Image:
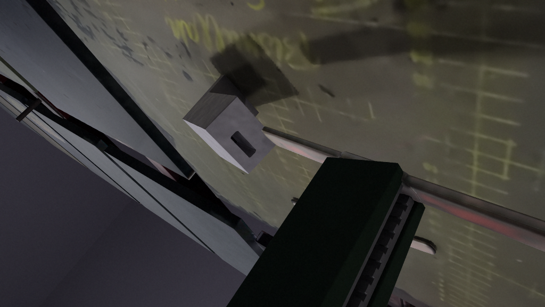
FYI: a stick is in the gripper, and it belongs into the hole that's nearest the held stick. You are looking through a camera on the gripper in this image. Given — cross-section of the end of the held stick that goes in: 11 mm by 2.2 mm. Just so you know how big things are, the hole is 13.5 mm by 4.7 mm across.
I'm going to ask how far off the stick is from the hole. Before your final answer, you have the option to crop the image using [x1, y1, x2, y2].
[190, 50, 330, 190]
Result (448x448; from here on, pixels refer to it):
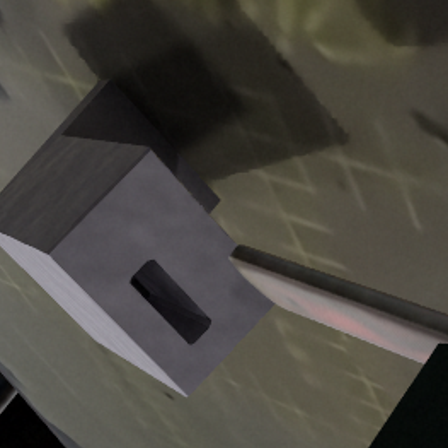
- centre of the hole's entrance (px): (171, 302)
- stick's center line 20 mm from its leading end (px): (342, 306)
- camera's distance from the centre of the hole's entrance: 18.1 cm
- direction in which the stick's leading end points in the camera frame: [-0.53, -0.23, 0.82]
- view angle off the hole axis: 22°
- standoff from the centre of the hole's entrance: 21.7 mm
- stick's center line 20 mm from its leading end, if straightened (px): (320, 295)
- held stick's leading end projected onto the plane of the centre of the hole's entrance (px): (189, 251)
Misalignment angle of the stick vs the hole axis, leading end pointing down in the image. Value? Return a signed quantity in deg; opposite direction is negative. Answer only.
-1
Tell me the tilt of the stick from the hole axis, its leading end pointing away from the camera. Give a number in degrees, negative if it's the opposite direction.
-9
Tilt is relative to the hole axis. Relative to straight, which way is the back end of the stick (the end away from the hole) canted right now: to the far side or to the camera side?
Far side
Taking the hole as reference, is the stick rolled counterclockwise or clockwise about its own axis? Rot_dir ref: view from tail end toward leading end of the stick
counterclockwise
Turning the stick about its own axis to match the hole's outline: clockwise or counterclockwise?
clockwise
